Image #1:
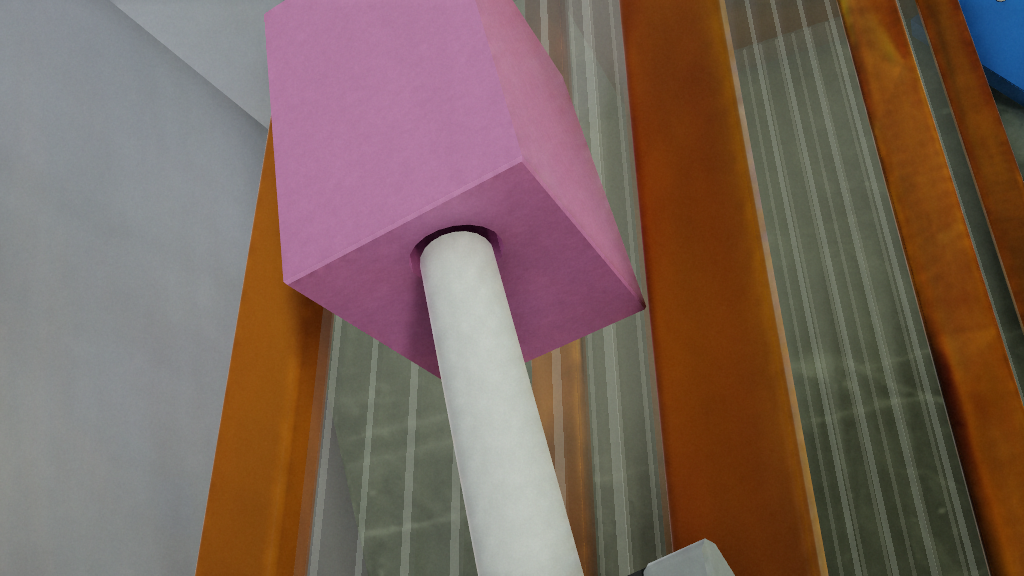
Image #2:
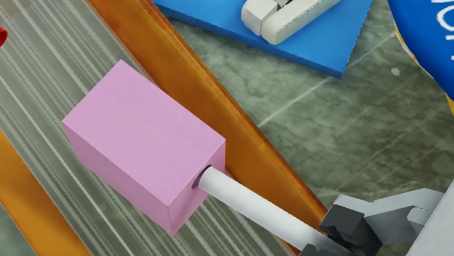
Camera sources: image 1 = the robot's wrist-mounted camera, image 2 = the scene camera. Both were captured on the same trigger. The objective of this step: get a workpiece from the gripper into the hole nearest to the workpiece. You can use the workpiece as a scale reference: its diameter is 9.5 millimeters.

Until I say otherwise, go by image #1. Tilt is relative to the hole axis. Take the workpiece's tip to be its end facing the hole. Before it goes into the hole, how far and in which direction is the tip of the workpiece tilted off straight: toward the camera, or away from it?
9.1° away from the camera

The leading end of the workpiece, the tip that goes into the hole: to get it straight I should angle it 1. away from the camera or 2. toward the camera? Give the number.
2

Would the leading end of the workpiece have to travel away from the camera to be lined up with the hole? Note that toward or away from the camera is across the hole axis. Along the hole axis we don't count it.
Yes
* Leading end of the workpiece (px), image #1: (457, 259)
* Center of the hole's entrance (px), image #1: (456, 255)
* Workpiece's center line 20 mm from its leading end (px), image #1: (486, 383)
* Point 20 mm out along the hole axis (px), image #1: (486, 390)
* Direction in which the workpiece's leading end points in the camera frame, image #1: [-0.21, -0.71, 0.67]
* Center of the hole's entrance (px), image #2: (201, 176)
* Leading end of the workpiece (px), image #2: (205, 177)
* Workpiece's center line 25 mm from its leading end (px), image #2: (258, 209)
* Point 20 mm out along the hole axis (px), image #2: (240, 207)
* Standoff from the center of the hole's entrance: 0.002 m
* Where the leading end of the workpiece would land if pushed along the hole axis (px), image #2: (202, 174)
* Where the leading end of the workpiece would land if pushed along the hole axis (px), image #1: (454, 248)

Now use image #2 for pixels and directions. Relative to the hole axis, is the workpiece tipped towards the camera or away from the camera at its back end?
Towards

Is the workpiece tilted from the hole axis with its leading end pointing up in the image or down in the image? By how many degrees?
6.0° down
